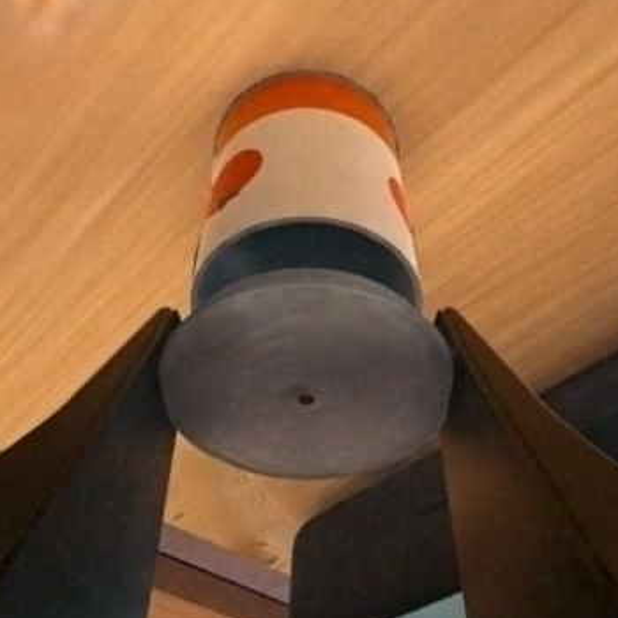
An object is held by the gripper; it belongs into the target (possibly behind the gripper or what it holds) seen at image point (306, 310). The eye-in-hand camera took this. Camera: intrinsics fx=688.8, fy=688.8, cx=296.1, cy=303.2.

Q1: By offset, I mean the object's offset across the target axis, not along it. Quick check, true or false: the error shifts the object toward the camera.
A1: True

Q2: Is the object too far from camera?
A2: No

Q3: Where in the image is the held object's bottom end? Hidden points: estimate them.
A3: (306, 364)

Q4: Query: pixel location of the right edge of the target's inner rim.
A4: (416, 310)

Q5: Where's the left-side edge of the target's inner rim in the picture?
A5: (196, 310)

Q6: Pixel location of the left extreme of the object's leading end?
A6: (179, 363)

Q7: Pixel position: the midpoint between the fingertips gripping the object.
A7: (299, 320)

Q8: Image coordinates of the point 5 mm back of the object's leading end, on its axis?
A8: (306, 387)

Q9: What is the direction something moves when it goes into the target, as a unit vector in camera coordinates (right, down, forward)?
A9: [0.01, -0.68, 0.73]

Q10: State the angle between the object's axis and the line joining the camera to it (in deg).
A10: 48

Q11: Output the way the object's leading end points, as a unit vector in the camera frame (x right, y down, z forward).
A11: [0.02, -0.68, 0.73]

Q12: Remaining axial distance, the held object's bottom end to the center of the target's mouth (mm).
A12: 21 mm

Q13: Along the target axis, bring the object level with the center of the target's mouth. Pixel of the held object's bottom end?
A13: (306, 281)

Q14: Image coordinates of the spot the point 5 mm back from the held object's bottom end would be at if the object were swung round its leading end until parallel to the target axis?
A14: (306, 387)
